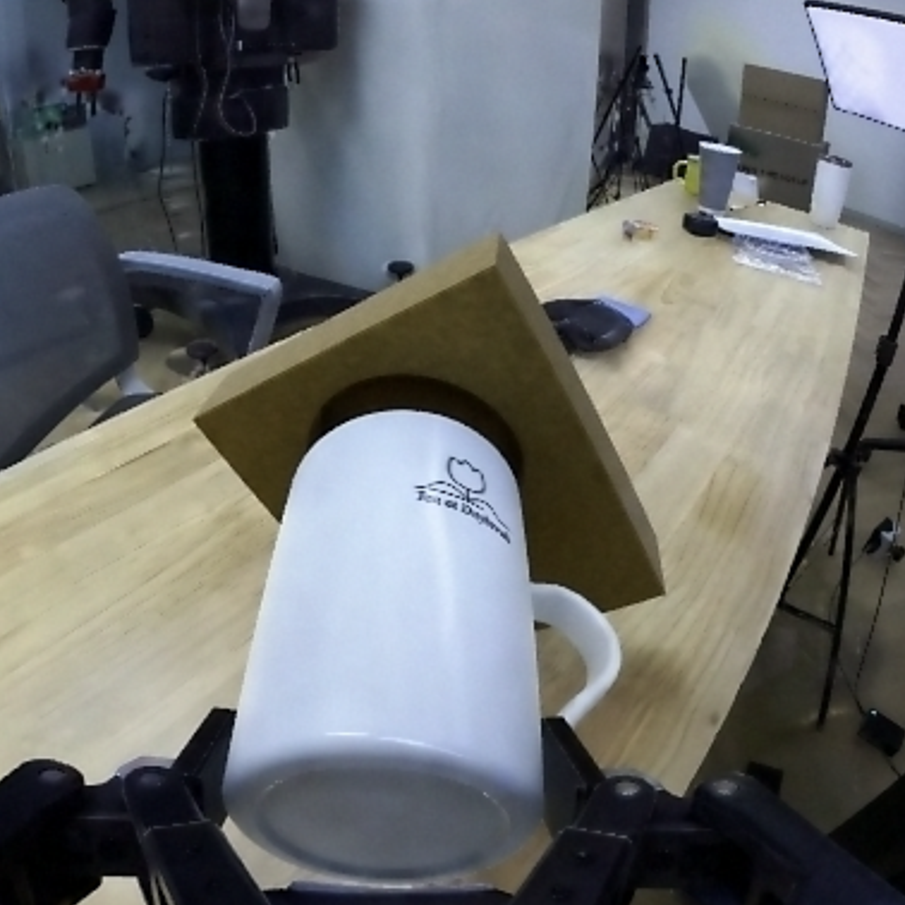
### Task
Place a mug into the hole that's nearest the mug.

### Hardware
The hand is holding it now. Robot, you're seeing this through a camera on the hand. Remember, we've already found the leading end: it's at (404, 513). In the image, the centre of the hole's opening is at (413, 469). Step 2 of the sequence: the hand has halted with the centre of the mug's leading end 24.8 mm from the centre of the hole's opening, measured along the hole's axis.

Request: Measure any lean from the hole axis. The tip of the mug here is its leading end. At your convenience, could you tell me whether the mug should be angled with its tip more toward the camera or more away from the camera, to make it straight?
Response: Toward

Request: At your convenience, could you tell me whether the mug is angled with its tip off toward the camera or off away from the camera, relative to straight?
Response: Away

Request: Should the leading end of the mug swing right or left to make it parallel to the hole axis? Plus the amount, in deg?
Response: 6.2° right

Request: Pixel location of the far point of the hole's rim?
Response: (393, 541)

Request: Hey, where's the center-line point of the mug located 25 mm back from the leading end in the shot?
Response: (401, 553)

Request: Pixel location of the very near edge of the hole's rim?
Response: (437, 377)

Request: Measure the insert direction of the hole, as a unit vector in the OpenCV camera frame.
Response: [0.20, -0.50, 0.84]

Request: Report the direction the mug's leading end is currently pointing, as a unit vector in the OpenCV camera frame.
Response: [0.06, -0.34, 0.94]

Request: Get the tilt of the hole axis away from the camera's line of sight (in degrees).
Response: 40.5

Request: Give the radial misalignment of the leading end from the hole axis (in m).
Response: 0.0013
